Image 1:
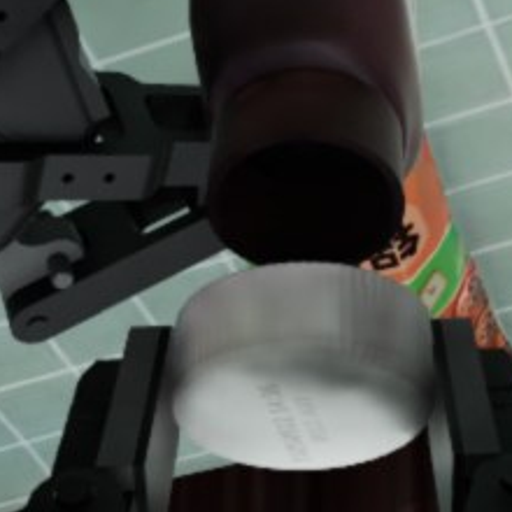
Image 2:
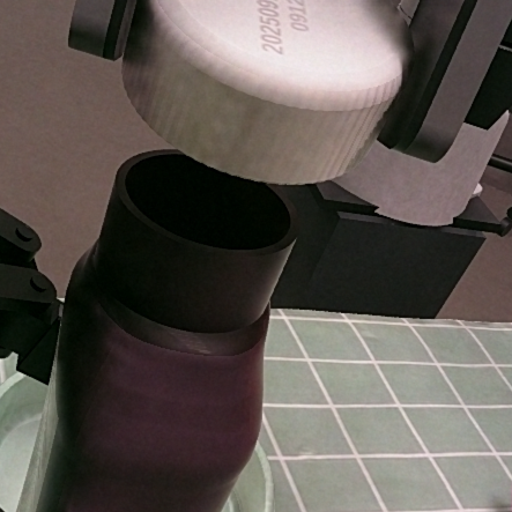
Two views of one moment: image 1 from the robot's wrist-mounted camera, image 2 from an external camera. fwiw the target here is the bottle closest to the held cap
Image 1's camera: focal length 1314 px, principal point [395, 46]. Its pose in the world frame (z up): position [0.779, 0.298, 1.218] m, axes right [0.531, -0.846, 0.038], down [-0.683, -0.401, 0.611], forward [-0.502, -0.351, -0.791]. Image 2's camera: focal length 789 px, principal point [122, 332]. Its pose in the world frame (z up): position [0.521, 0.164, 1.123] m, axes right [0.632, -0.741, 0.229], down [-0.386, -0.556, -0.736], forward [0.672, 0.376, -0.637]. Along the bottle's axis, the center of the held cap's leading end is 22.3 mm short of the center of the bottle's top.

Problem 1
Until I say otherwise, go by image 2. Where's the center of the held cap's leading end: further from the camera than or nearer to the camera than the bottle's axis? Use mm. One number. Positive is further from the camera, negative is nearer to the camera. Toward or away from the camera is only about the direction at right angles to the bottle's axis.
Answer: -5

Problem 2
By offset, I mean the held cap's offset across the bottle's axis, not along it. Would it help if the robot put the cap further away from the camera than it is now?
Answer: Yes

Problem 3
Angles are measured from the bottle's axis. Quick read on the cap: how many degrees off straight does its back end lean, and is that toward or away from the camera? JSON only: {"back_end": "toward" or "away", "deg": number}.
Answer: {"back_end": "toward", "deg": 12}

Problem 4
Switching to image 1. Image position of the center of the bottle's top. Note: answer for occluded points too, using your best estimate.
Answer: [305, 207]

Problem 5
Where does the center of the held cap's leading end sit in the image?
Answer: [304, 327]

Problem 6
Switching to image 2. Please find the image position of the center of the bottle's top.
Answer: [208, 197]

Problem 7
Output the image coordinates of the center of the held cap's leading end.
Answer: [249, 94]

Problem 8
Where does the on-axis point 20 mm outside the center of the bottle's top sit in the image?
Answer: [244, 95]

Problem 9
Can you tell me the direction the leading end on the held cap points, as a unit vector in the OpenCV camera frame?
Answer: [-0.20, 0.59, 0.78]

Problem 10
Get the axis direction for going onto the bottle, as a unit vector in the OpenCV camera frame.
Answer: [-0.23, 0.74, 0.64]

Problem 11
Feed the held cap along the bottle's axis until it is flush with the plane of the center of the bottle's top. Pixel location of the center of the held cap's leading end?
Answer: [207, 212]

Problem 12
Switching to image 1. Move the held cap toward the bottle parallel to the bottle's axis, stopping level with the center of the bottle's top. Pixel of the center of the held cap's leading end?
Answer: [306, 228]

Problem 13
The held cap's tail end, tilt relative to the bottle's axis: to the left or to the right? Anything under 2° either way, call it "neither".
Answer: neither

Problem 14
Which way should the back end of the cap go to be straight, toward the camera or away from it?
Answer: Toward the camera, by 12°.

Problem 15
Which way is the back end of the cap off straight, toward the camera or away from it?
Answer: Away from the camera, by 12°.
